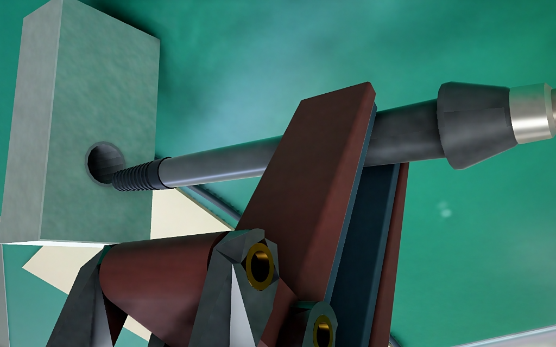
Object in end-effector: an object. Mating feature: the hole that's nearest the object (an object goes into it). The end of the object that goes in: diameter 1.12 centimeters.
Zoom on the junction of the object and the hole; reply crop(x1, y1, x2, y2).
crop(50, 100, 190, 240)
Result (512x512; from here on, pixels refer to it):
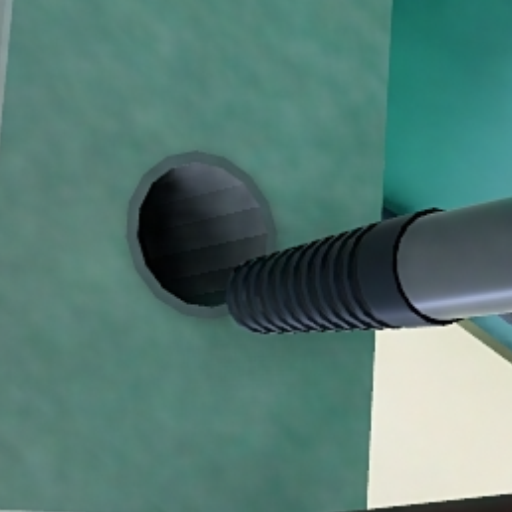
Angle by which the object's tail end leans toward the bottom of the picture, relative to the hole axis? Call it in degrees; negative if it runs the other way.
1
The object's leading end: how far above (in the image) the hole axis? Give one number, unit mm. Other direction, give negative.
-8.2
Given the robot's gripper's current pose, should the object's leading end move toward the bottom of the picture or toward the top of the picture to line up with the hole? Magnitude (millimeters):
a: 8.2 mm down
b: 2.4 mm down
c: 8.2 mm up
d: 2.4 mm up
c
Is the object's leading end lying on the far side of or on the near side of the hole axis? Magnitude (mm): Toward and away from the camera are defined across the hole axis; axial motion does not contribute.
Near side, 5.4 mm
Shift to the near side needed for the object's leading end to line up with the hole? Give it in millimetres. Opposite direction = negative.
-5.4
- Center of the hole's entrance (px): [204, 234]
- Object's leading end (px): [254, 297]
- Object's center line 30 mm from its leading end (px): [433, 267]
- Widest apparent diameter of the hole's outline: 148 px
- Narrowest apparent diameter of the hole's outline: 126 px
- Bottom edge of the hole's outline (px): [221, 306]
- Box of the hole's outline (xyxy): [138, 164, 266, 306]
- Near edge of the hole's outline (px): [139, 246]
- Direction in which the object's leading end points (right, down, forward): [-0.80, 0.11, 0.59]
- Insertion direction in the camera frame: [-0.80, 0.12, 0.59]
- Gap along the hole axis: 14.2 mm
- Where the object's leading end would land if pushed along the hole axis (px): [180, 310]
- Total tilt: 1°
